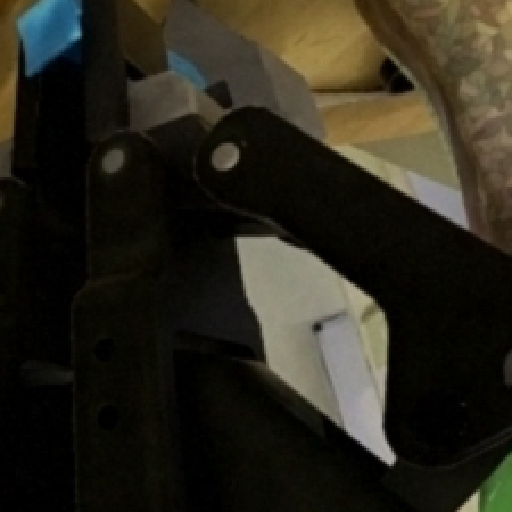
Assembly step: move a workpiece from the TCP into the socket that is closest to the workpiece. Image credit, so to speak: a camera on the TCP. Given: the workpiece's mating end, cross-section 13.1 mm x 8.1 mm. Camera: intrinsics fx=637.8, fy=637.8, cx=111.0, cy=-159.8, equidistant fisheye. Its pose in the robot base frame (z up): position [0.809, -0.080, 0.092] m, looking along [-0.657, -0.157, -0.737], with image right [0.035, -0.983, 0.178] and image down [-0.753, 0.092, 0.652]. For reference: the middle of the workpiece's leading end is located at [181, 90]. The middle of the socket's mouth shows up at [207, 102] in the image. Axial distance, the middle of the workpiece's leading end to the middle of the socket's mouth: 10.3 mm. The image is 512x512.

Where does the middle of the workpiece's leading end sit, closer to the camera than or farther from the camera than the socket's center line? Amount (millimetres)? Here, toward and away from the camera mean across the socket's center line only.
3 mm farther

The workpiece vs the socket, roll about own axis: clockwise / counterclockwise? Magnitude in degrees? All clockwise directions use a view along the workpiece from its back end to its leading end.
14° counterclockwise

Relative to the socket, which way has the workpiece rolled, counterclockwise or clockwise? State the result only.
Counterclockwise

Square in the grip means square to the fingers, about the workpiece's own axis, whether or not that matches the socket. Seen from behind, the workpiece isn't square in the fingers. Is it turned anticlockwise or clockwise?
anticlockwise

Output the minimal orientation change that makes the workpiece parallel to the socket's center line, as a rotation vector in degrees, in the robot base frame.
[0, 0, 0]

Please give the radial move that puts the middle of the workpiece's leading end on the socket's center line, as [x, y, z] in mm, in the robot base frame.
[1.1, -1.5, 2.0]

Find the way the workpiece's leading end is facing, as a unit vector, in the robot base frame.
[-0.80, -0.60, 0.00]
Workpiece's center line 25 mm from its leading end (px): [130, 63]
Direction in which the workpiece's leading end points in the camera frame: [0.56, 0.54, 0.62]
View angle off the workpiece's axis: 33°
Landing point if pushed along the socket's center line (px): [200, 99]
